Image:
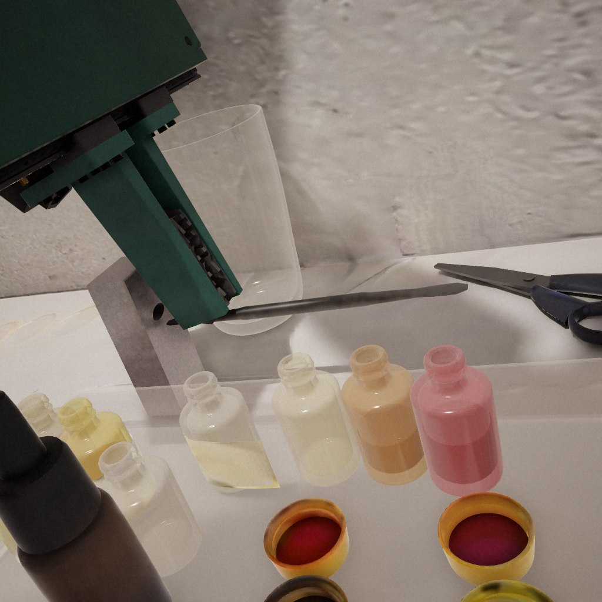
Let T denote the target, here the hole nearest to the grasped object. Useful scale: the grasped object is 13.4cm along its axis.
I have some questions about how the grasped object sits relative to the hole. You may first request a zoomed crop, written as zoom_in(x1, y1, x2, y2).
zoom_in(110, 260, 210, 360)
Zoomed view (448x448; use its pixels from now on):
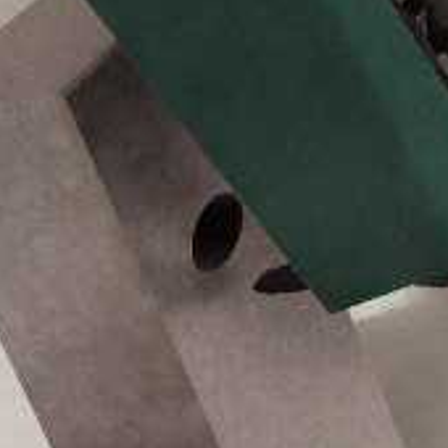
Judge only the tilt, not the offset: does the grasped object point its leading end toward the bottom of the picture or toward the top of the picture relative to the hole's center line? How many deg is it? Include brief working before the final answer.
Leading end at x=261, y=280
10 mm back along its center line: x=343, y=270
If it were straight, that would be at x=344, y=272
The difference has a component of 1.5 px toward the top of the picture
At about 9.94 px/mm, that's 1.5 / 9.94 = 0.2 mm
Its back end leans asin(0.2 / 10) = 1° that way, so its leading end points toward the bottom of the picture
Answer: 1° down
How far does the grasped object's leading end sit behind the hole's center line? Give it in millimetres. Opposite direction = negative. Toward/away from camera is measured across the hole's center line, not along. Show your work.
Leading end at x=261, y=280, hole at x=217, y=231
Gap along the axis ≈ 2.4 mm
Pushed straight in, it lands at x=242, y=282
Its miss has a component of 19.4 px away from the viewer
Scale that way ≈ 5.83 px/mm
Offset = 19.4 / 5.83 = 3.3 mm
Answer: 3.3
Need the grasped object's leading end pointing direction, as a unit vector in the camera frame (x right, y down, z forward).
[-0.91, 0.11, 0.39]
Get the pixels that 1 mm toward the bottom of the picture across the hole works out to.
9.9
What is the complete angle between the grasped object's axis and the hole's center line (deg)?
1
